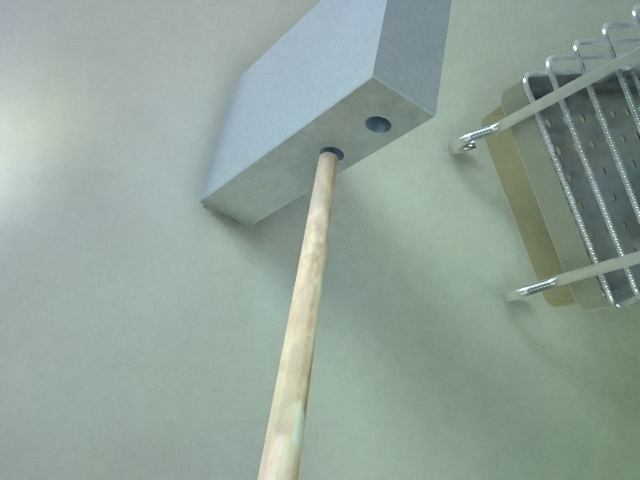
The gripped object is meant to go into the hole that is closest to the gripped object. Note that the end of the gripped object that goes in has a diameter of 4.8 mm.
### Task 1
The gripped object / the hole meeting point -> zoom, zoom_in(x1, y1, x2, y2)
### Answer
zoom_in(240, 80, 420, 260)
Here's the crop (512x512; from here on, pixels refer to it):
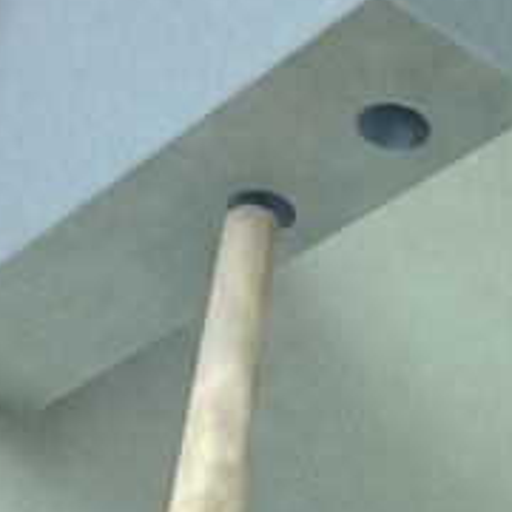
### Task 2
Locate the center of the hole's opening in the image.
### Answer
[262, 210]
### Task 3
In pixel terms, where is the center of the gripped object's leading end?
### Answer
[252, 222]
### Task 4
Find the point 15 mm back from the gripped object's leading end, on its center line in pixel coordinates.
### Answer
[229, 370]
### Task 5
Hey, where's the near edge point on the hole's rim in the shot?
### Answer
[266, 190]
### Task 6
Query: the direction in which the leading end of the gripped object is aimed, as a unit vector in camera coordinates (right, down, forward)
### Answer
[0.12, -0.79, 0.60]
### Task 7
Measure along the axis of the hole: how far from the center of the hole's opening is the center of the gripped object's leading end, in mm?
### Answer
3 mm
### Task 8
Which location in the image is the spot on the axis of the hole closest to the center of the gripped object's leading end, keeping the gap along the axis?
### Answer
[256, 237]
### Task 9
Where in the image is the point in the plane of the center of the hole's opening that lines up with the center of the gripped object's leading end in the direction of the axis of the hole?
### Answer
[258, 194]
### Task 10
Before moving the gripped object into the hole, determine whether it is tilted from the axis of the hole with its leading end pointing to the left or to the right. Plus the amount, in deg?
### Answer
left, 2°
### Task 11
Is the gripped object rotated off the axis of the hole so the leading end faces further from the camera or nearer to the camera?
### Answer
further
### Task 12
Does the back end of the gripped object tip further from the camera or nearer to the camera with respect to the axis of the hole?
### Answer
nearer
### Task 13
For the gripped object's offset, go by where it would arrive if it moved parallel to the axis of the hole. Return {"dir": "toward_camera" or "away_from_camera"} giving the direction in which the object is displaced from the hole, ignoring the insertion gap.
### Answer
{"dir": "toward_camera"}
